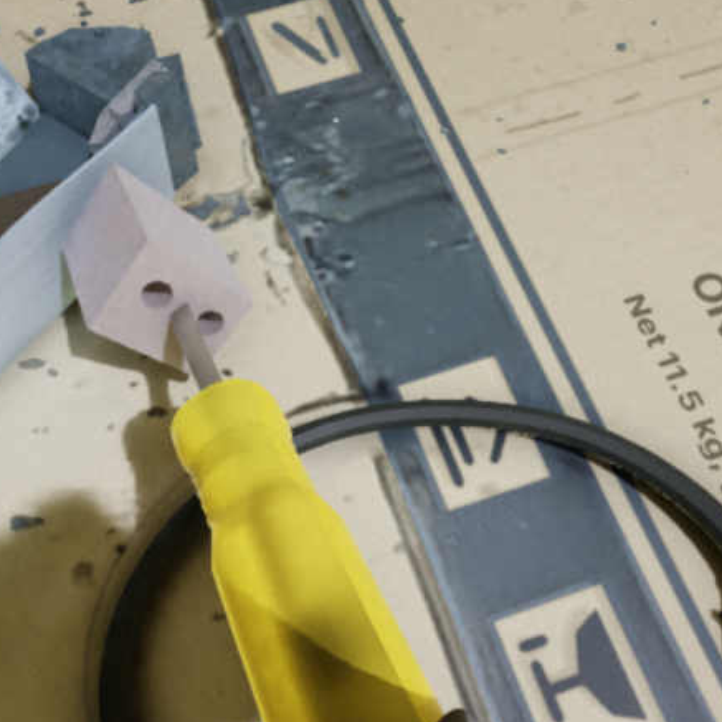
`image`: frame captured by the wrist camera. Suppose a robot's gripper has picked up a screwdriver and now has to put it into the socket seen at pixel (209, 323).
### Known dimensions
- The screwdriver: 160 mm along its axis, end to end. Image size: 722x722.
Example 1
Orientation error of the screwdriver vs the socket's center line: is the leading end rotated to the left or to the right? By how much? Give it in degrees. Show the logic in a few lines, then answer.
Leading end at [178, 309]
50 mm back along its center line: [230, 429]
If it were straight, that would be at [233, 429]
The difference has a component of 3.1 px to the left
At about 4.32 px/mm, that's 3.1 / 4.32 = 0.7 mm
Its rear end leans asin(0.7 / 50) = 1° that way, so its leading end points to the right
Answer: right, 1°
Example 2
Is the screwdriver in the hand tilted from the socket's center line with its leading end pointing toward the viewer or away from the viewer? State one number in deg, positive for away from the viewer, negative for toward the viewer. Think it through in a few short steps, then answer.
If it were straight, the screwdriver would be seen about 35° from end-on
It's seen about 34° from end-on
Its rear end leans 35 - 34 = 1° toward the viewer, so its leading end points away from the viewer
Answer: 1
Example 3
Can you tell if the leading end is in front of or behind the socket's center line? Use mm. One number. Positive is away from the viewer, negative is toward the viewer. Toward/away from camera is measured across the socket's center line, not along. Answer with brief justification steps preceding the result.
Leading end at [178, 309], socket at [209, 323]
Gap along the axis ≈ 0.3 mm
Pushed straight in, it lands at [178, 308]
Its miss has a component of 26.3 px toward the viewer
Scale that way ≈ 3.05 px/mm
Offset = 26.3 / 3.05 = 8.6 mm
Answer: -8.6
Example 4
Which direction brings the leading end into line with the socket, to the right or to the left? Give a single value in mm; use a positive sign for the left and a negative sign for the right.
-6.3
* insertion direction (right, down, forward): [-0.41, -0.74, 0.54]
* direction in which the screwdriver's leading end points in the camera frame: [-0.39, -0.74, 0.55]
